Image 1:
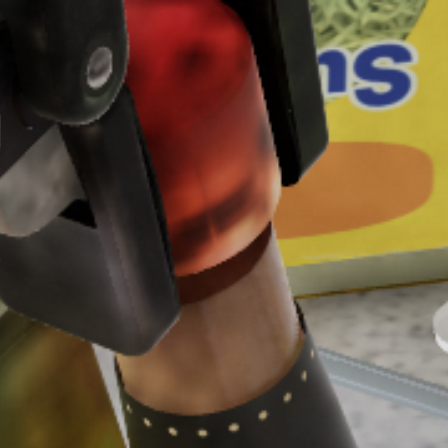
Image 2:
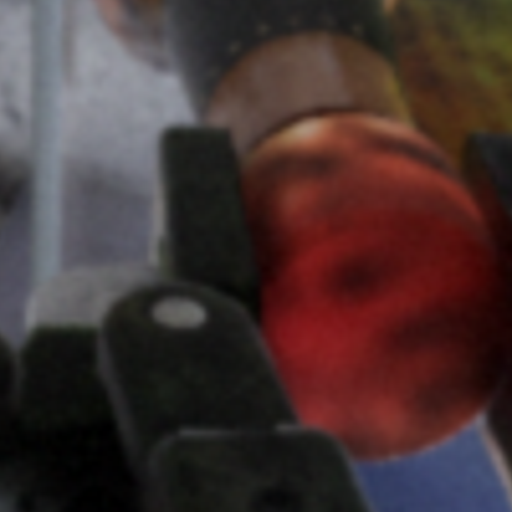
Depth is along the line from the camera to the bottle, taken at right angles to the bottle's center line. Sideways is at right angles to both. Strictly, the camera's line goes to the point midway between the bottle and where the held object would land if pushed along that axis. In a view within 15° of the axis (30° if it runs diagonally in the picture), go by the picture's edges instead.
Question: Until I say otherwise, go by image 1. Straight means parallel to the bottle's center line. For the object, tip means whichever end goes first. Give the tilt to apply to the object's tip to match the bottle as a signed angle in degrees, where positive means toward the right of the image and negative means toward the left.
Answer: +3.3°
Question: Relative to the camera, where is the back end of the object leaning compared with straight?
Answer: Toward the camera
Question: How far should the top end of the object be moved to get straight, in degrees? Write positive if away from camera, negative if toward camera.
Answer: +2.3°
